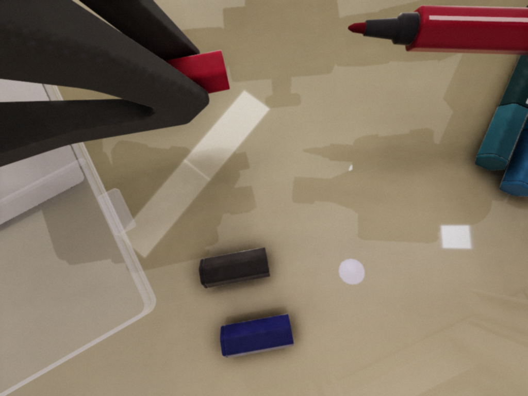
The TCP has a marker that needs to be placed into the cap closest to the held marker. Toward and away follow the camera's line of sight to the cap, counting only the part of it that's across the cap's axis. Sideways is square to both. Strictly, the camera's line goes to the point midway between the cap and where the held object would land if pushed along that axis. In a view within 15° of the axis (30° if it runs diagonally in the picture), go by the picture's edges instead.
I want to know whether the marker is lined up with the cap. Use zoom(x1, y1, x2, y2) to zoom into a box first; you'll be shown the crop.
zoom(170, 0, 480, 310)
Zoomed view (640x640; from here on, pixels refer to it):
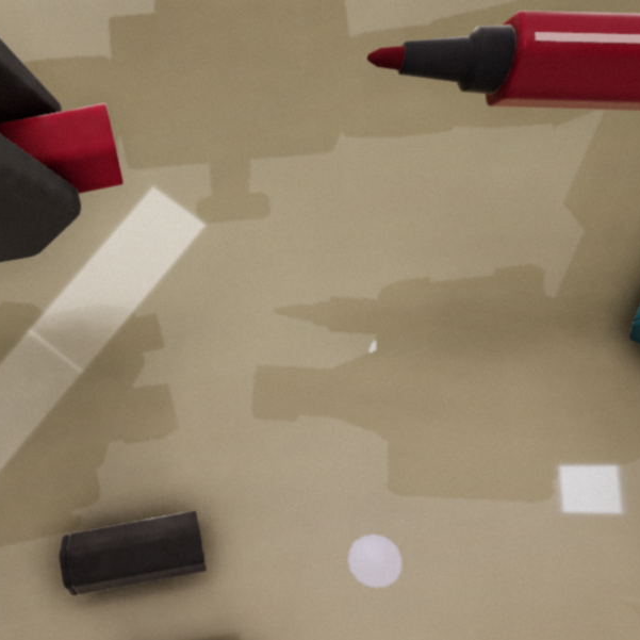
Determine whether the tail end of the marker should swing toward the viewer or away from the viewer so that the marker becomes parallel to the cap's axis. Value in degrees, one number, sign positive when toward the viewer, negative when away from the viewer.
-12
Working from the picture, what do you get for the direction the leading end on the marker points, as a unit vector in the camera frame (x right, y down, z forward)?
[-1.00, -0.05, 0.04]
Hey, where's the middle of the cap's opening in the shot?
(114, 144)
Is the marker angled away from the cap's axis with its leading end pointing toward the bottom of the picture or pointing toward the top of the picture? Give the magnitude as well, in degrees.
up, 11°
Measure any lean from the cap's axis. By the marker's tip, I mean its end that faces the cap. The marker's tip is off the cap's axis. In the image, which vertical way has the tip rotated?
Up
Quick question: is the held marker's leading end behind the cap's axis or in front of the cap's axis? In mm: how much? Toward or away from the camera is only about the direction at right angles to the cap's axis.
Unclear from this view: probably between 10.0 mm in front and 11.0 mm behind. A closer look or another angle would help.
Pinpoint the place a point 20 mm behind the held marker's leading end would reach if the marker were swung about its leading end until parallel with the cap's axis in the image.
(509, 29)
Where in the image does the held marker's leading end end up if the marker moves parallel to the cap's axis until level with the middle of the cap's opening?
(107, 108)
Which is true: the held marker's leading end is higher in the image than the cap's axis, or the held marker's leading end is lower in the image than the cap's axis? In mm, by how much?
higher, 4.4 mm
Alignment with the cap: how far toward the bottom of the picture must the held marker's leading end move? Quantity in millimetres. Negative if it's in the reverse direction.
4.4
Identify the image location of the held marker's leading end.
(367, 57)
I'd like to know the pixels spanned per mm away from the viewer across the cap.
0.2
